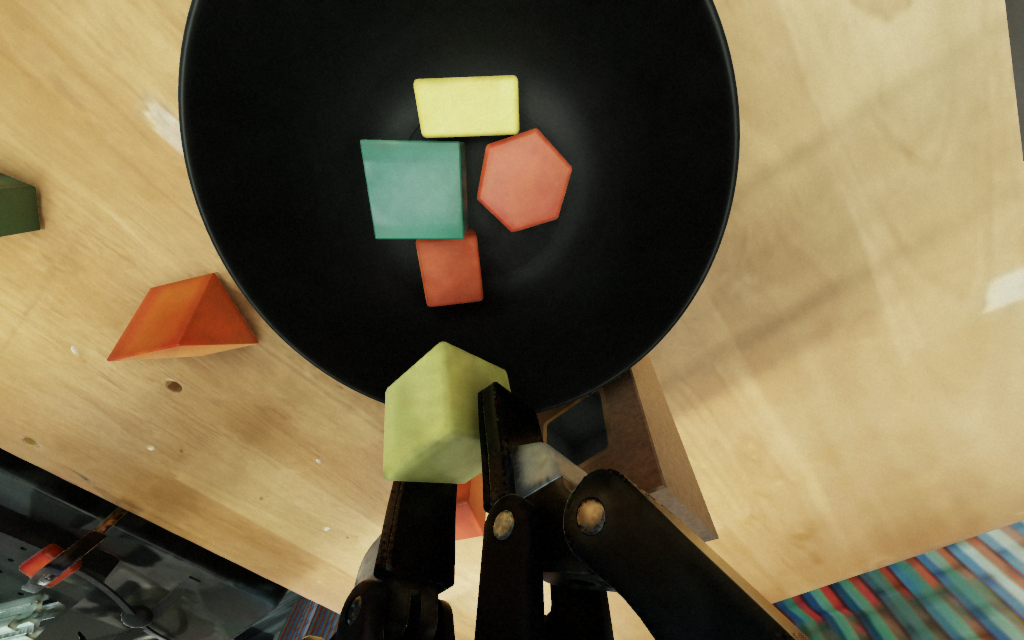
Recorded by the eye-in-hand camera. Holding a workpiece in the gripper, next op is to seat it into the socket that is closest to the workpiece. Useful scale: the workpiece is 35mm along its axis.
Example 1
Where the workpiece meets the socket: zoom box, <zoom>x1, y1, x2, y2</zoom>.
<zoom>380, 280, 740, 640</zoom>
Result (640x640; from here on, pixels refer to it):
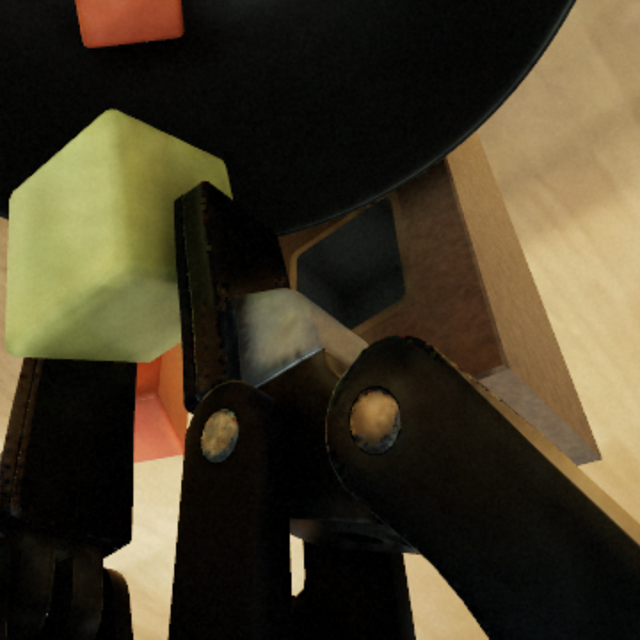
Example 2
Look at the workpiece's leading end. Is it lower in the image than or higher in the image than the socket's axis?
lower
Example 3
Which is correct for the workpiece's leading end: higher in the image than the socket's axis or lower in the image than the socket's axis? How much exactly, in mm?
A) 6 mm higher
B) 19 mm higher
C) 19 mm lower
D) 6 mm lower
C
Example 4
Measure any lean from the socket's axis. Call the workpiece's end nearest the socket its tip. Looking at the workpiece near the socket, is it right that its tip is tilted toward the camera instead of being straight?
No
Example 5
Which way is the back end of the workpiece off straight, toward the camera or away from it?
Toward the camera, by 24°.
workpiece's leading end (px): (189, 258)
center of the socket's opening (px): (345, 273)
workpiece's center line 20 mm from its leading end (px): (118, 240)
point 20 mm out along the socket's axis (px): (290, 224)
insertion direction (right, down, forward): [0.67, 0.66, 0.33]
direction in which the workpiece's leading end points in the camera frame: [0.59, 0.38, 0.71]
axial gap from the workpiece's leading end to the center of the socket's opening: 35 mm
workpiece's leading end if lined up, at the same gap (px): (245, 183)
